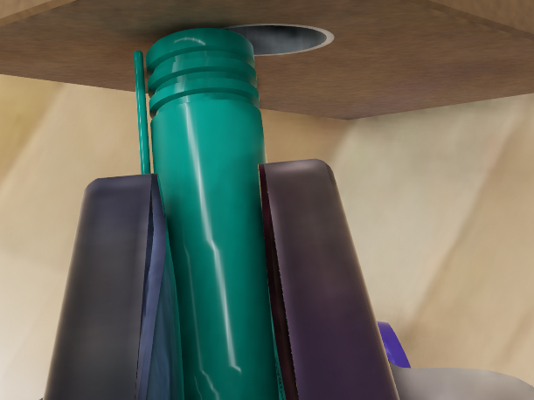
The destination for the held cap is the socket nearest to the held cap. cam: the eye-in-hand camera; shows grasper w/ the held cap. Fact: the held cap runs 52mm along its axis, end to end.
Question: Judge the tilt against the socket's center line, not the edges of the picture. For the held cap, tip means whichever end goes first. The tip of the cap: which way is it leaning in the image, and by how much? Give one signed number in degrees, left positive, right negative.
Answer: 5°

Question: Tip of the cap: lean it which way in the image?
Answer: Right
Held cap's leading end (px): (192, 50)
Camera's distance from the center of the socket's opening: 10.3 cm

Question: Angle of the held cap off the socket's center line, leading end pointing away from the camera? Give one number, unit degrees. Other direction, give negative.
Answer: +13

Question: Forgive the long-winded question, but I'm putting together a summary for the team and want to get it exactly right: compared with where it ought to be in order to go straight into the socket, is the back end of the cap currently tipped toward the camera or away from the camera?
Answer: Toward

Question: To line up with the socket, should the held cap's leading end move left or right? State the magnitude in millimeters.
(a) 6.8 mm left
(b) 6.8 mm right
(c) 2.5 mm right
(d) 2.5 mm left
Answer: b

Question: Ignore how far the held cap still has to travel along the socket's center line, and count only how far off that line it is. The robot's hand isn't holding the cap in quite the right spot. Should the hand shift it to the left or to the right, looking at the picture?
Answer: It should shift it to the right.
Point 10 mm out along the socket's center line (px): (255, 127)

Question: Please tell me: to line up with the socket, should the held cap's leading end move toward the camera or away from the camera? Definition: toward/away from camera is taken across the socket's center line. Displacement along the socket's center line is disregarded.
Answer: Away

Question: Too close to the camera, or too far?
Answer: Too close.
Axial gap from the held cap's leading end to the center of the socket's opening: 1.6 mm
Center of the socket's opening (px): (252, 41)

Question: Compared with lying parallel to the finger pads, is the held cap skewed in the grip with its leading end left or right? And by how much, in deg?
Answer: Left, 2°
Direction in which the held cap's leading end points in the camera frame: [-0.11, -0.91, 0.41]
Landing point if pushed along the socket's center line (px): (192, 37)
